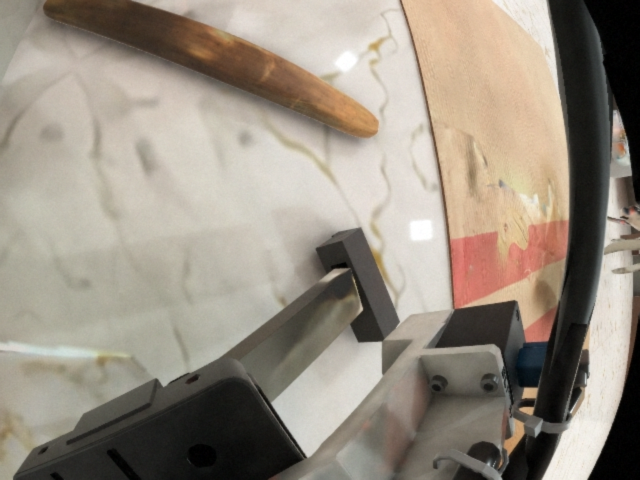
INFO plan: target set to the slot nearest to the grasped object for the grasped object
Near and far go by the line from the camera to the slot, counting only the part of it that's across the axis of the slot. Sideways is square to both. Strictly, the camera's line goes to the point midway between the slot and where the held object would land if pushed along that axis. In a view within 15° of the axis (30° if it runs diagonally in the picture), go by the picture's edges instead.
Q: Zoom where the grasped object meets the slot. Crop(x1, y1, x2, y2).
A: crop(200, 200, 420, 420)
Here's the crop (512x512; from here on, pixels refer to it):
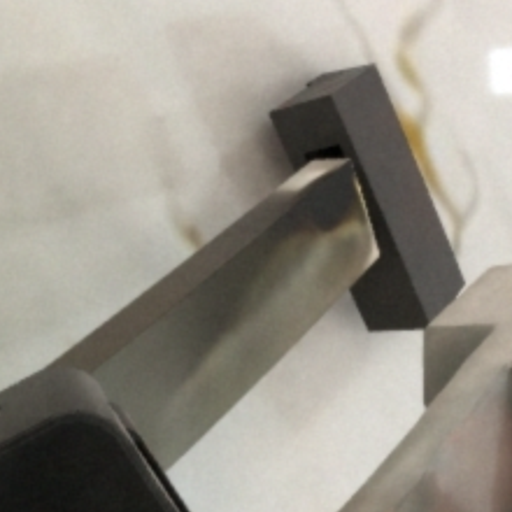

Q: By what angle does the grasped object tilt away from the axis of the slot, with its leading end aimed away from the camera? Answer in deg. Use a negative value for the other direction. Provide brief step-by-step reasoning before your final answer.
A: If it were straight, the grasped object would be seen about 44° from end-on
It's seen about 45° from end-on
Its tail end leans 45 - 44 = 1° away from the camera, so its leading end points toward the camera
Answer: -1

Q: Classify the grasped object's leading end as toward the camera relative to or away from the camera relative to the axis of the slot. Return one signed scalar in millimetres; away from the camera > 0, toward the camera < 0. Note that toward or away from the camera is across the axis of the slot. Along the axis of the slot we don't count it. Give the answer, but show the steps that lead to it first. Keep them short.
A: Leading end at (347, 207), slot at (341, 195)
Gap along the axis ≈ 14.0 mm
Pushed straight in, it lands at (368, 187)
Its miss has a component of 25.6 px toward the camera
Scale that way ≈ 2.25 px/mm
Offset = 25.6 / 2.25 = 11.4 mm
Answer: -11.4

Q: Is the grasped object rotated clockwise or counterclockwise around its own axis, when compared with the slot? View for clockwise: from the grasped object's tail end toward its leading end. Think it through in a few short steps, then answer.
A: Across its leading end, its midline runs from (332, 158) to (361, 254)
Matched to the slot, that would run from (325, 159) to (367, 253)
So it's rolled about 9° clockwise
Answer: Clockwise

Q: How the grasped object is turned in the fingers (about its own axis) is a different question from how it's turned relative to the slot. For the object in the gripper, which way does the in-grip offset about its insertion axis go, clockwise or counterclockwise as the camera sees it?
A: clockwise

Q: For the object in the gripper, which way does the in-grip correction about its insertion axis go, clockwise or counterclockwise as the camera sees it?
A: counterclockwise
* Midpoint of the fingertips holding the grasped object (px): (13, 492)
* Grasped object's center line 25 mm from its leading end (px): (302, 249)
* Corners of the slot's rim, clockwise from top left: (303, 153), (339, 144), (380, 237), (343, 242)
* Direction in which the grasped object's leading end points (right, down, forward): [0.58, -0.37, 0.72]
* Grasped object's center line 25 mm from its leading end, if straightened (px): (303, 248)
